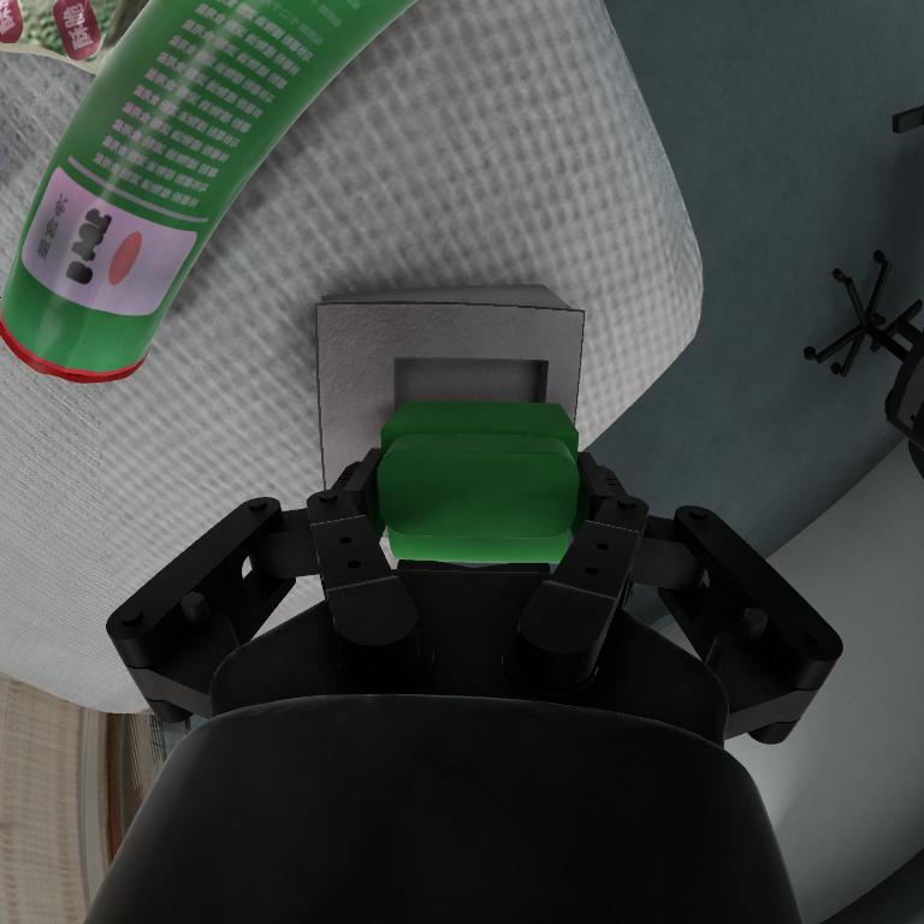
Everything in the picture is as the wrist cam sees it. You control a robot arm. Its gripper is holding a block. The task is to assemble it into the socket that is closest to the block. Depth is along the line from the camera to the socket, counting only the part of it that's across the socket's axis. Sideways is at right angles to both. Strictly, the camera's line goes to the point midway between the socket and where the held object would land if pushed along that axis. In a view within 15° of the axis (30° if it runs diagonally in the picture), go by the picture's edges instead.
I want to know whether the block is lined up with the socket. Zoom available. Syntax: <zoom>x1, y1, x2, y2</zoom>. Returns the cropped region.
<zoom>280, 280, 630, 630</zoom>
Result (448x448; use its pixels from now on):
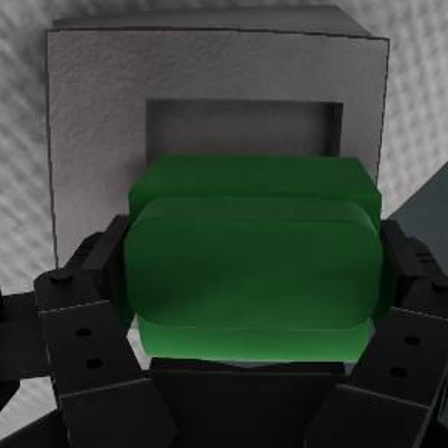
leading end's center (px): (256,246)
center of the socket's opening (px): (243,191)
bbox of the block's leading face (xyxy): [156, 154, 359, 328]
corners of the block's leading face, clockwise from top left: (156,154), (359,157), (346,328), (165,324)
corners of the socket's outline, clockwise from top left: (146,98), (343,102), (328,274), (147,277)
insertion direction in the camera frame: [-0.12, -0.35, 0.93]
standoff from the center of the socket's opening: 11.7 mm
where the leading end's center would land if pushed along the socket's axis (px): (250,233)
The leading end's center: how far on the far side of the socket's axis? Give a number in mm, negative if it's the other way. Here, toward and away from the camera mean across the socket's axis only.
+14.2
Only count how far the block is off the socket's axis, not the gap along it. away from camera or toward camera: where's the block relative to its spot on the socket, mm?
away from camera, 14.2 mm
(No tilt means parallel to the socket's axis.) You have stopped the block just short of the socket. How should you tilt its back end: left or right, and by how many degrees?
Right, 9.5°
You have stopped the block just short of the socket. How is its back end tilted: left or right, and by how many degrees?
Left, 9.5°
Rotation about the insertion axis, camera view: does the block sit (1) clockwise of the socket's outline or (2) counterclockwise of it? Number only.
2
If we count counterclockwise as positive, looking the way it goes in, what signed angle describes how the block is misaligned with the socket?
2.2°
